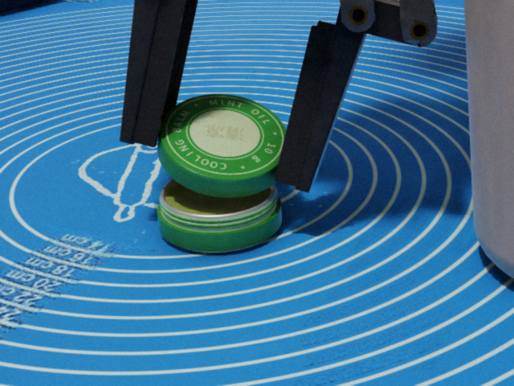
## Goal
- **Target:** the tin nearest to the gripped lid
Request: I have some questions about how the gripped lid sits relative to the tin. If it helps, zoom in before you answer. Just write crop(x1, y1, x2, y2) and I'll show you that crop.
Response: crop(90, 60, 330, 300)
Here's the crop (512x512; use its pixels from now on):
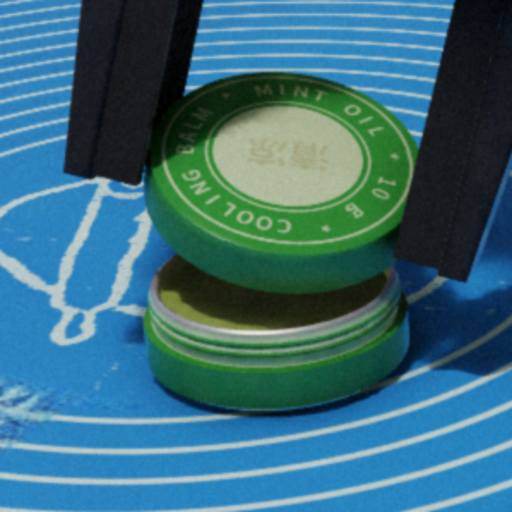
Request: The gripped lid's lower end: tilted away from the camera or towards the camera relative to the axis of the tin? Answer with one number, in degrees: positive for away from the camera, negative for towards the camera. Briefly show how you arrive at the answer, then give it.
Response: If it were straight, the gripped lid would be seen about 67° from end-on
It's seen about 48° from end-on
Its top leans 67 - 48 = 19° towards the camera, so its lower end points away from the camera
Answer: 19
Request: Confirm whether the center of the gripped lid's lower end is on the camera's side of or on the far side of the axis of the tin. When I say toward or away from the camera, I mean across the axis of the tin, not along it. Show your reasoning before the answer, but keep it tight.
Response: Lower end at (283, 195), tin at (273, 276)
Gap along the axis ≈ 11.0 mm
Pushed straight on, it lands at (287, 255)
Its miss has a component of 19.9 px away from the camera
Scale that way ≈ 2.54 px/mm
Offset = 19.9 / 2.54 = 7.8 mm
Answer: far side
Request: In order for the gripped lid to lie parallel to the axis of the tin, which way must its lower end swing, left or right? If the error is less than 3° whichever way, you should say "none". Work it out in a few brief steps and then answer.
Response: Lower end at (283, 195)
10 mm back along its center line: (288, 150)
If it were straight, that would be at (279, 139)
The difference has a component of 8.6 px right
At about 6.11 px/mm, that's 8.6 / 6.11 = 1.4 mm
Its top leans asin(1.4 / 10) = 8° that way, so its lower end points left
Answer: right
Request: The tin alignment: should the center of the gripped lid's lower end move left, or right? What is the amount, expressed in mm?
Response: 2.6 mm left
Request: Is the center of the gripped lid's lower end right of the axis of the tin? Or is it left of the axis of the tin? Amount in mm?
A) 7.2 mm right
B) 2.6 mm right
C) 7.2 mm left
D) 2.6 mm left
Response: B
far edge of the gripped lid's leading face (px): (283, 105)
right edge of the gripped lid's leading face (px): (420, 200)
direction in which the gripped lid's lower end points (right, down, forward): [-0.12, 0.71, 0.69]
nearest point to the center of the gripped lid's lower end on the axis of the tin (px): (268, 215)
